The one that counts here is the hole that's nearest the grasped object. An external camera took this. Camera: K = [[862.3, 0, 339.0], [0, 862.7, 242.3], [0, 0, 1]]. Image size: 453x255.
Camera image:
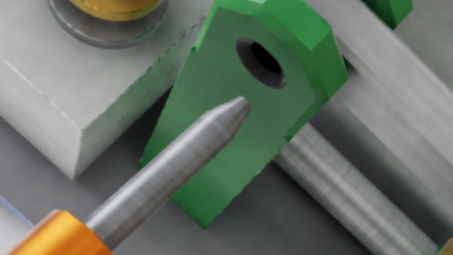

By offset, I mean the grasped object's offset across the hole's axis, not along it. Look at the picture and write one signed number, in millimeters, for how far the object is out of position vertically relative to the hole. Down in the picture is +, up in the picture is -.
+2.6 mm

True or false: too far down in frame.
True

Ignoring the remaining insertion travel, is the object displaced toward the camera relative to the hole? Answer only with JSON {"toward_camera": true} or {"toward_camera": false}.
{"toward_camera": true}

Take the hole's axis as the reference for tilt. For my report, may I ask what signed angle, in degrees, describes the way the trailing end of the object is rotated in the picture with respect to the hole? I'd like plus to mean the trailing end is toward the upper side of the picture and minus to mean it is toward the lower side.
+3°

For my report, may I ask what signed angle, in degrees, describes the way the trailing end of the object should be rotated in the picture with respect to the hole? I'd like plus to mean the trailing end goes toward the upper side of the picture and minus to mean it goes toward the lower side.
-3°

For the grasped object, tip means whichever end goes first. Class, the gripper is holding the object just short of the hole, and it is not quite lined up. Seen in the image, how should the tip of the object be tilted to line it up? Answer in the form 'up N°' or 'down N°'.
up 3°
